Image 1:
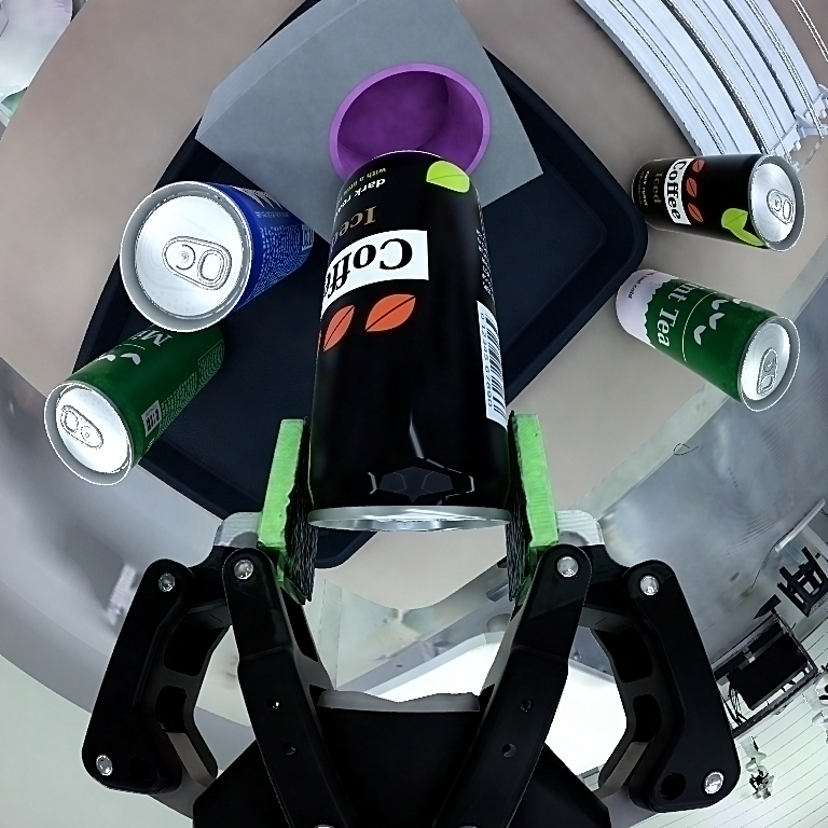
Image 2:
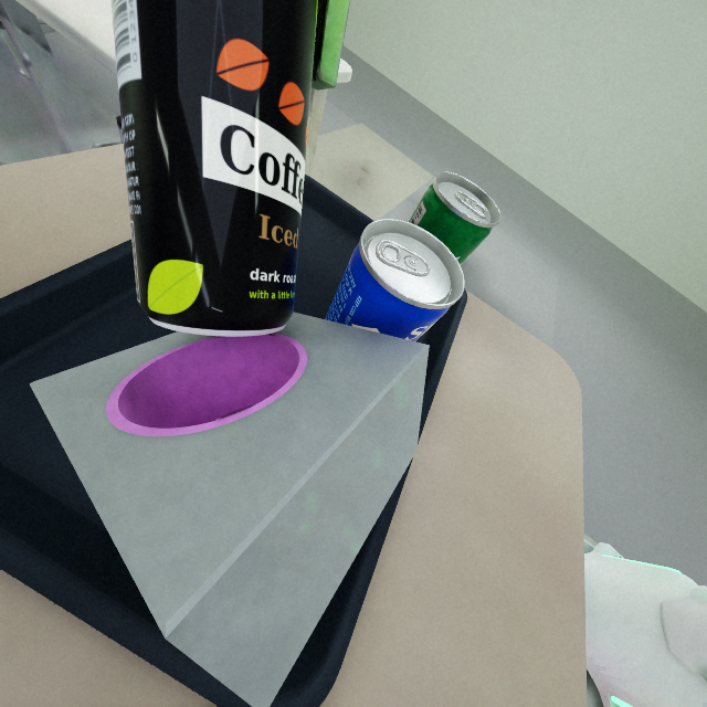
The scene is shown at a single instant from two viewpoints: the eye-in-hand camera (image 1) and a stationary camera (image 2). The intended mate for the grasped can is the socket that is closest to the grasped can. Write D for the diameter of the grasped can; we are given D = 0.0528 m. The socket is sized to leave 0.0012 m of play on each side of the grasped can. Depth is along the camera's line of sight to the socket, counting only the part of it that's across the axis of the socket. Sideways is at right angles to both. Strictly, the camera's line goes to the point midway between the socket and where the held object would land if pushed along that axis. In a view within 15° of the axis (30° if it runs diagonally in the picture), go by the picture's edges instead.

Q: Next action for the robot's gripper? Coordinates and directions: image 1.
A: Tilt the grasped can's rear end 17° right, pivoting on its leading end. Shift the grasped can 12.7 mm right and 17.4 mm closer to the camera. Then push it straight in.
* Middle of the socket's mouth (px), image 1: (412, 139)
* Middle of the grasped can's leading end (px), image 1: (408, 197)
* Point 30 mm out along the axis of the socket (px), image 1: (438, 176)
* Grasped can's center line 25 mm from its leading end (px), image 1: (408, 244)
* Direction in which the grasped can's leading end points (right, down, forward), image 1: [-0.01, -0.95, 0.33]
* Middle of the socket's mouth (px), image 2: (218, 368)
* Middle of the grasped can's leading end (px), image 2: (224, 322)
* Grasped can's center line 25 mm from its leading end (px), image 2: (225, 256)
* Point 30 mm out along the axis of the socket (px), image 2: (187, 281)
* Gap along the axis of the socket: 8.6 mm
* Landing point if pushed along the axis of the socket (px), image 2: (230, 341)
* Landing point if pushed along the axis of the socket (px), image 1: (402, 186)
